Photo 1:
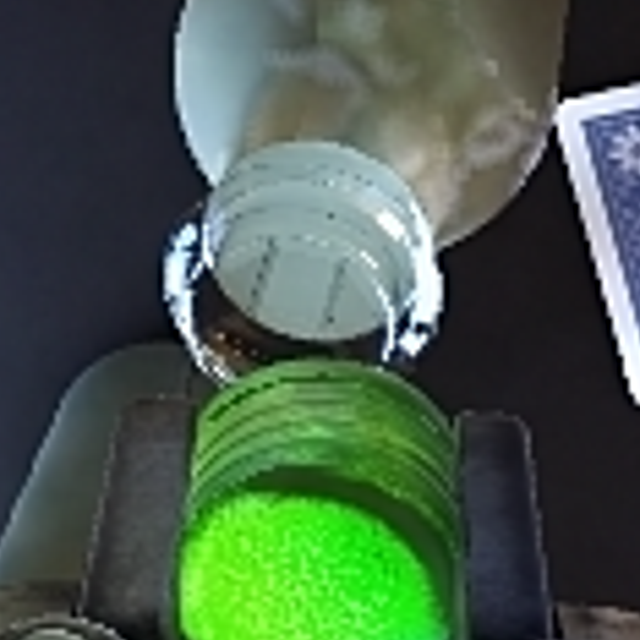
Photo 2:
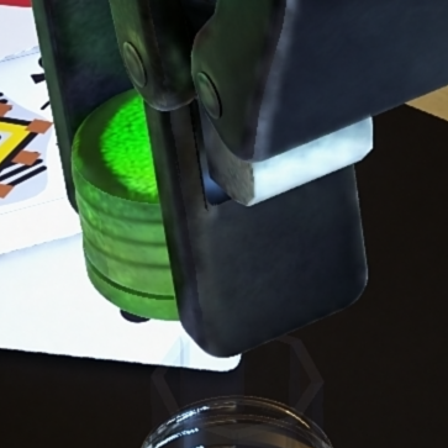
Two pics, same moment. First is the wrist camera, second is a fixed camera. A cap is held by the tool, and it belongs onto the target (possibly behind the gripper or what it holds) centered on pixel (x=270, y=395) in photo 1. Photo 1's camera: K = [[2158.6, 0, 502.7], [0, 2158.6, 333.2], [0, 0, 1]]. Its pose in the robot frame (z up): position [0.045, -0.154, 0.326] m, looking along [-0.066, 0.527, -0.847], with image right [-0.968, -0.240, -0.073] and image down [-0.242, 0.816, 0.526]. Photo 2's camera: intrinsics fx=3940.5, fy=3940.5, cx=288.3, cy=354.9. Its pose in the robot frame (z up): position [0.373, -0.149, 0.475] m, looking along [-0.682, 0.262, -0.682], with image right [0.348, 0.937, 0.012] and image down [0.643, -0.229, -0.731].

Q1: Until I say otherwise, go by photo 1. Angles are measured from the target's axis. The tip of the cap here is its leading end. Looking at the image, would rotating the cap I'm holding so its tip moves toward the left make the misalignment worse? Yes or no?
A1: Yes
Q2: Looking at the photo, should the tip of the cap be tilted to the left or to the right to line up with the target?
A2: To the right.
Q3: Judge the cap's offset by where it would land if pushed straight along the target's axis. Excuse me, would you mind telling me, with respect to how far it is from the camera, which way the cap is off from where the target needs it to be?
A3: Too near the camera
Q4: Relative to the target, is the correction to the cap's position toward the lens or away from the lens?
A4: Away from the lens
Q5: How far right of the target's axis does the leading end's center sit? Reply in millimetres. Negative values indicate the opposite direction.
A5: 6.7
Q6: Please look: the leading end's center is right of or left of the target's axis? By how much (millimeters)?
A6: Right, 6.7 mm
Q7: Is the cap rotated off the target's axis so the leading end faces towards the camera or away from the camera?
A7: Away
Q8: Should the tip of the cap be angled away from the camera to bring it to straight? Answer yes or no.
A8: no
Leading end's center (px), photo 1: [322, 477]
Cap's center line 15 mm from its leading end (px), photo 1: [318, 573]
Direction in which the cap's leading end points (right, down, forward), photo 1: [-0.05, -0.49, 0.87]
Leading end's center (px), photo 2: [194, 255]
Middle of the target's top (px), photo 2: [237, 379]
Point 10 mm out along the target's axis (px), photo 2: [237, 317]
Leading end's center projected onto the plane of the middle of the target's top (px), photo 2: [195, 348]
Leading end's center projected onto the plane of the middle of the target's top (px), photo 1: [344, 388]
